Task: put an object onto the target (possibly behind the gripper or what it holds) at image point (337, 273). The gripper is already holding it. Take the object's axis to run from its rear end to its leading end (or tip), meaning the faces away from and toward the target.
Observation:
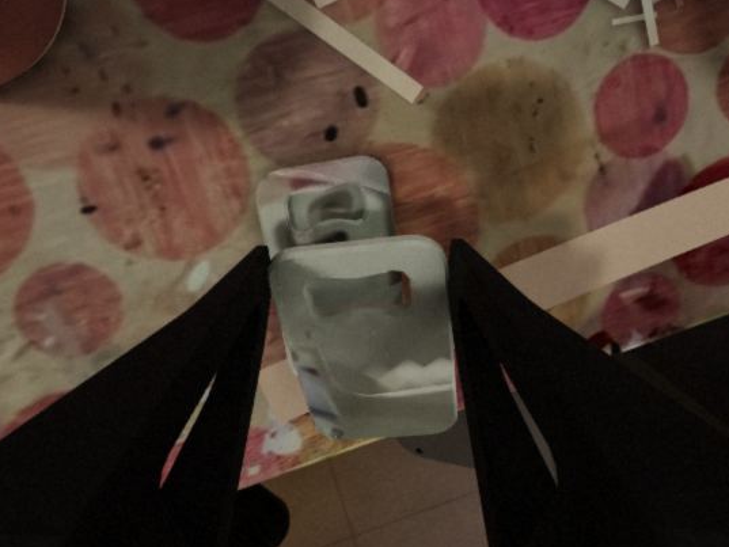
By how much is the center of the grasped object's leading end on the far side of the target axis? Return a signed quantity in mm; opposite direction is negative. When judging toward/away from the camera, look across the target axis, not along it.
11
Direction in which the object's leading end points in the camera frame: [0.02, -0.47, 0.88]

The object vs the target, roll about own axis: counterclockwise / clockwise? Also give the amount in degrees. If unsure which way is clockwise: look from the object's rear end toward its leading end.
Counterclockwise, 1°
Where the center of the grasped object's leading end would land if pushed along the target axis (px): (356, 296)

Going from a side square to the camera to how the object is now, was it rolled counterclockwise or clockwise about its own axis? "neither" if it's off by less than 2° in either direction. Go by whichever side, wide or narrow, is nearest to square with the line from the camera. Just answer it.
Counterclockwise

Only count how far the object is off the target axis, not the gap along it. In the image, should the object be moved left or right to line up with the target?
Left

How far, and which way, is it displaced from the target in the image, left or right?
5 mm right
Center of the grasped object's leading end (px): (371, 346)

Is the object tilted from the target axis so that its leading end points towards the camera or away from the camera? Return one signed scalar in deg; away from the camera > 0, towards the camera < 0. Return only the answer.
-16

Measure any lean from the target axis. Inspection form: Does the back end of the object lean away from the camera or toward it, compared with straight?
The back end leans 16° away from the camera.
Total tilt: 20°
